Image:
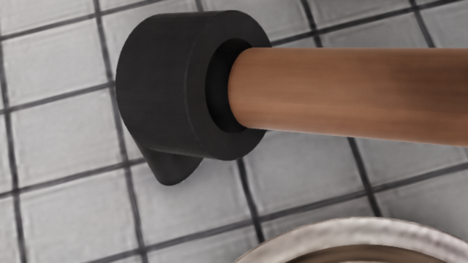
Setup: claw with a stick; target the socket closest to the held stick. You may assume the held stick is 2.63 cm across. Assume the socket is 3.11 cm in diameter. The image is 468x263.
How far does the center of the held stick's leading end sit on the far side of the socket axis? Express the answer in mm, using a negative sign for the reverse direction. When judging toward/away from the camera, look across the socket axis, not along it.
4.7
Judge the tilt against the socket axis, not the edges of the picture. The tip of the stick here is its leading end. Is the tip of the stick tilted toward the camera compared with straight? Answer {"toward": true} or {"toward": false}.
{"toward": true}
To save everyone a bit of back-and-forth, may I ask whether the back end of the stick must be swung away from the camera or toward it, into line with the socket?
Toward
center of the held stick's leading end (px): (248, 87)
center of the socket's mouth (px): (236, 86)
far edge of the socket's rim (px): (263, 87)
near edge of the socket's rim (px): (204, 84)
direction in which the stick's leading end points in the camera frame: [-0.82, -0.08, 0.56]
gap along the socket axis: 1.3 mm
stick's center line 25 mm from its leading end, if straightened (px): (313, 90)
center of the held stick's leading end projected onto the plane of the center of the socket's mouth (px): (244, 87)
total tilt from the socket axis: 4°
